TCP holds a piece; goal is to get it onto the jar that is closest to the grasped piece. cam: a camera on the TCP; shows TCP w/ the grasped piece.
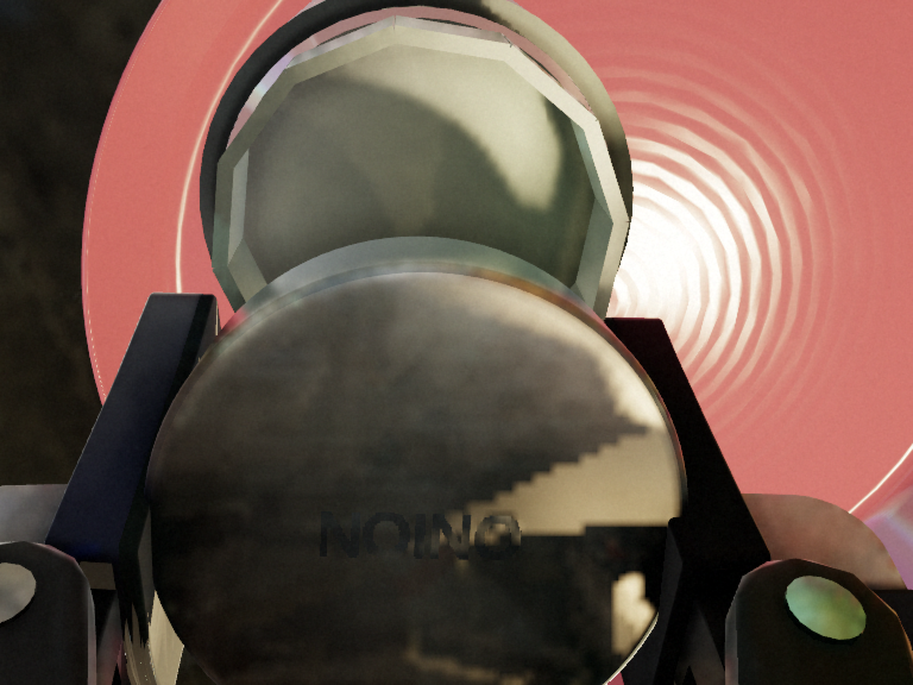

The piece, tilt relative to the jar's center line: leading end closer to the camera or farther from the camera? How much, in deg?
Farther, 9°
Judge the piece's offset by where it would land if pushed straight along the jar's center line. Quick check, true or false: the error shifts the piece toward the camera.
False
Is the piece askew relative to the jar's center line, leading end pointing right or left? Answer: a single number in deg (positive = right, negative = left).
-1
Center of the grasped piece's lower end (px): (417, 470)
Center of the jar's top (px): (421, 246)
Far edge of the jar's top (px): (426, 427)
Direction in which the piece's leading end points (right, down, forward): [-0.07, -0.27, 0.96]
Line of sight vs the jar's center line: 19°
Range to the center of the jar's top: 8.3 cm
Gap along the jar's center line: 7 mm
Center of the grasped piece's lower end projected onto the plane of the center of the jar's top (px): (416, 433)
